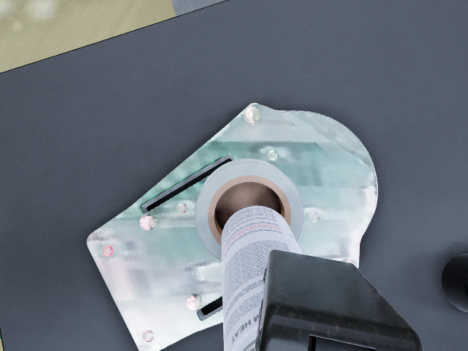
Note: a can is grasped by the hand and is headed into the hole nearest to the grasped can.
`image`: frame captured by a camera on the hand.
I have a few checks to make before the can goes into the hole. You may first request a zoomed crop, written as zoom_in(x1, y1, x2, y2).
zoom_in(170, 110, 370, 310)
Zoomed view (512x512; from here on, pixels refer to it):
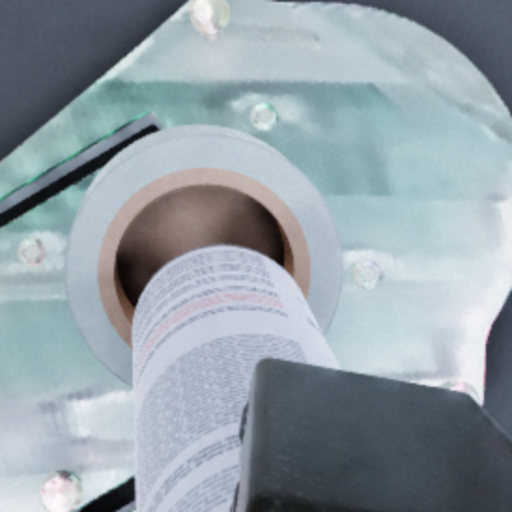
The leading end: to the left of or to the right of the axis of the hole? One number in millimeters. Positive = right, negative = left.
1
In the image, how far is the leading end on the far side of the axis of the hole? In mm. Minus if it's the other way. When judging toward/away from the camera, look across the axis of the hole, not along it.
16
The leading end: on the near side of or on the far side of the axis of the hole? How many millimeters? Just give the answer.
16 mm to the far side
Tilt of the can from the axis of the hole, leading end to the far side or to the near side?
near side
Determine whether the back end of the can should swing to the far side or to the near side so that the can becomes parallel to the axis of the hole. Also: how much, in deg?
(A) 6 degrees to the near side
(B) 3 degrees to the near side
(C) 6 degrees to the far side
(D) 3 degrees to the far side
A
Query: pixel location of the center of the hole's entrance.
[204, 273]
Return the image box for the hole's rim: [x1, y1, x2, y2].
[114, 184, 293, 359]
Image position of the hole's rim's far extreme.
[225, 357]
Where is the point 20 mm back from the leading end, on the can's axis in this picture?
[226, 353]
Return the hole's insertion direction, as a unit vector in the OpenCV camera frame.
[-0.02, -0.14, 0.99]
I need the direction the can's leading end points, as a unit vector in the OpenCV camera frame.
[-0.04, -0.24, 0.97]
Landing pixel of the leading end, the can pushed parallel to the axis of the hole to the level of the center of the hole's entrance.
[218, 321]
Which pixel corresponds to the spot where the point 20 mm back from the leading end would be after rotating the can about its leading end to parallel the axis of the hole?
[225, 346]
